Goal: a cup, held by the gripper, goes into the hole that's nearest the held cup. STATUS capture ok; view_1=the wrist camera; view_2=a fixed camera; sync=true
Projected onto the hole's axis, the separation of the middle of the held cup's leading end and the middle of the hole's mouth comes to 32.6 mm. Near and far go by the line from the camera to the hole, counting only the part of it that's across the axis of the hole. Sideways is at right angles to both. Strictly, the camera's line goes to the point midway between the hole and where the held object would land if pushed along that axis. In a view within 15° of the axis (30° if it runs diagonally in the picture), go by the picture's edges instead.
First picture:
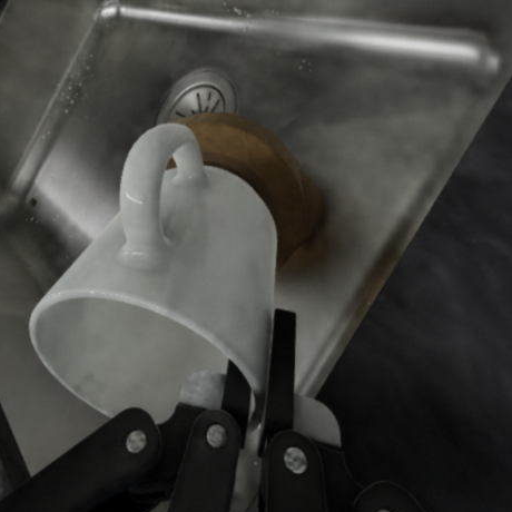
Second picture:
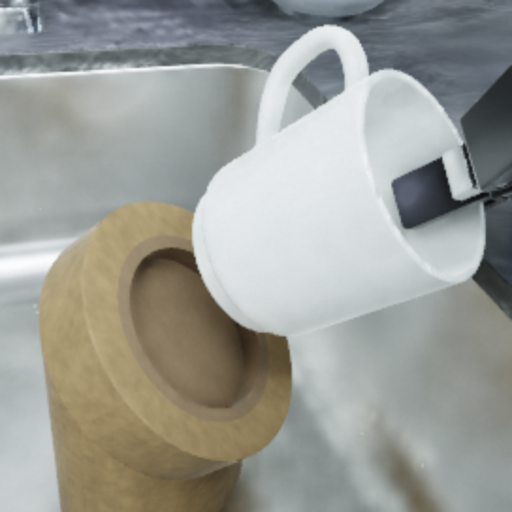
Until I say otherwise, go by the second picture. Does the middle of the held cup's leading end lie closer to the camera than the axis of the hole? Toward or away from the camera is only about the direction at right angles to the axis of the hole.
no
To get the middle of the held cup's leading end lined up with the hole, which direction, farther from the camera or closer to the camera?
closer
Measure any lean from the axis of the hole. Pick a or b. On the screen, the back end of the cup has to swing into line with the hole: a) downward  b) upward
b
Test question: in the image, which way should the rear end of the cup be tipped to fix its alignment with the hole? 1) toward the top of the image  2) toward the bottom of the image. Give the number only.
1
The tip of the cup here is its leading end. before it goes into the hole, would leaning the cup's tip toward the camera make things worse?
no
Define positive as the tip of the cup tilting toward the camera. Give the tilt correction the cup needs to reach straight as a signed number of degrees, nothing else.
4
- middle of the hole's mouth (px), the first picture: (206, 216)
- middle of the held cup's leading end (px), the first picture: (206, 218)
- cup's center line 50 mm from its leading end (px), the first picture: (177, 287)
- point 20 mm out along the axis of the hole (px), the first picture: (199, 232)
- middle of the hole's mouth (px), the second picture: (198, 326)
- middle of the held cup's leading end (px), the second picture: (248, 259)
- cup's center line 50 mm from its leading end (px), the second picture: (340, 216)
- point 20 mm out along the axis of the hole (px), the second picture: (230, 308)
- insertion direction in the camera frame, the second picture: [-0.71, 0.34, 0.62]
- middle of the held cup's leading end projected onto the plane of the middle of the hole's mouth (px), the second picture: (197, 290)
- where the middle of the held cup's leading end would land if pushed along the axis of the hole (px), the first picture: (217, 193)
